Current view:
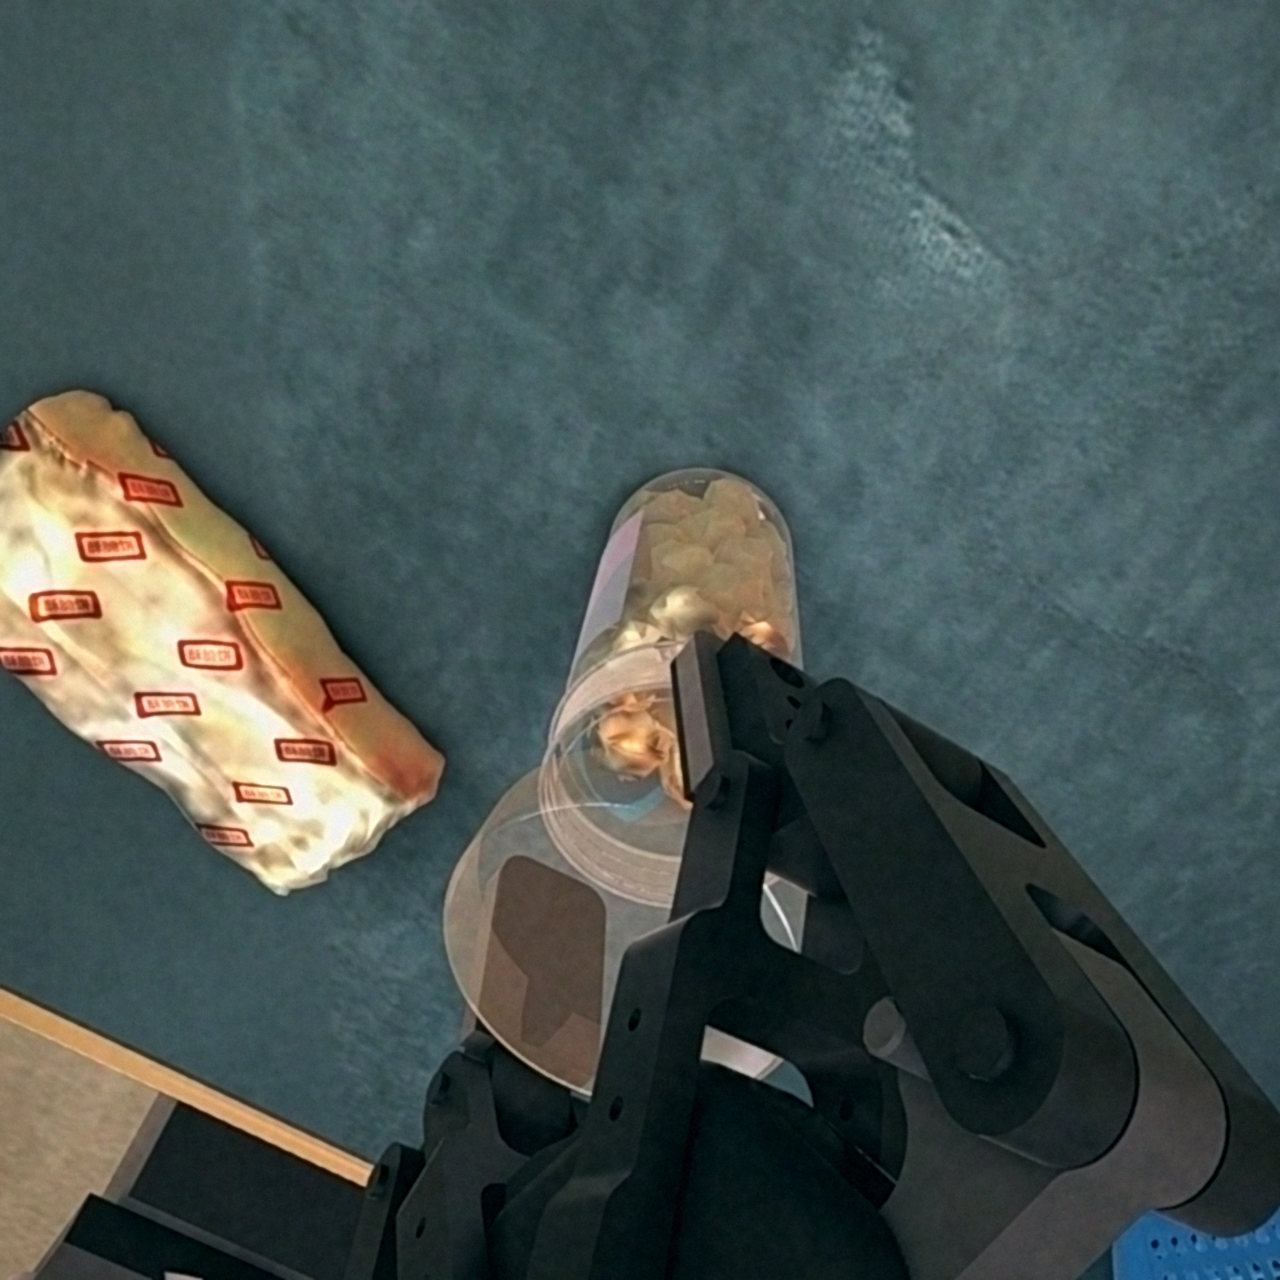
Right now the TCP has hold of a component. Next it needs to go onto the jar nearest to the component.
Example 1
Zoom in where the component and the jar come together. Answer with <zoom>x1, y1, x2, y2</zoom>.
<zoom>280, 400, 1030, 1150</zoom>
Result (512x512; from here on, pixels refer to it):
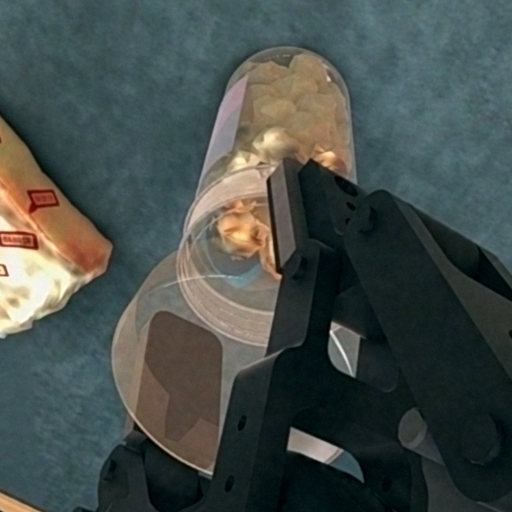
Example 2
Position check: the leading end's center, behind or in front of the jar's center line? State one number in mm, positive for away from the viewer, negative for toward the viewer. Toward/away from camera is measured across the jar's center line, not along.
-12.4
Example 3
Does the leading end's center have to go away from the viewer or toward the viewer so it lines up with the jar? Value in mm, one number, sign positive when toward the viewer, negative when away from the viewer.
-12.4
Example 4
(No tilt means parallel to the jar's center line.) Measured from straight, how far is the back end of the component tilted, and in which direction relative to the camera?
5°, toward the camera
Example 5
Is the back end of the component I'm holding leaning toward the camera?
Yes.
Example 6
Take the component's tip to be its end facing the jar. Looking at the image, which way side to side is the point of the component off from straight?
Right
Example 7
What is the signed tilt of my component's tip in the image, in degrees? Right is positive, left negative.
9°
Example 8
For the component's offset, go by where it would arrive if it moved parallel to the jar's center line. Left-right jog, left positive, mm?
-4.2 mm
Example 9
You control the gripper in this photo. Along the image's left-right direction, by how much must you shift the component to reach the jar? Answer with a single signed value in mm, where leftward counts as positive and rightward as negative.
-4.2 mm
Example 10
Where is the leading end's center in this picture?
(248, 342)
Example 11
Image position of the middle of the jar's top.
(271, 275)
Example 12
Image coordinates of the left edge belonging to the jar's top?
(175, 265)
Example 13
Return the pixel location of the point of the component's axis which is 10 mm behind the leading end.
(237, 371)
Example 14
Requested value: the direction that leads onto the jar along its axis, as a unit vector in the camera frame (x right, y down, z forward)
[0.08, -0.49, 0.87]
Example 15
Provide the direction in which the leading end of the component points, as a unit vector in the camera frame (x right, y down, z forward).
[0.23, -0.39, 0.89]
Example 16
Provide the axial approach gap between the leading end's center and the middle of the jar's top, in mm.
40.7 mm
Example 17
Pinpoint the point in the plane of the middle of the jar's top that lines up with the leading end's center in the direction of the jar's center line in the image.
(260, 238)
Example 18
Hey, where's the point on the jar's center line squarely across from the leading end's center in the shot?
(262, 384)
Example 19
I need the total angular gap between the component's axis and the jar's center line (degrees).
10 degrees
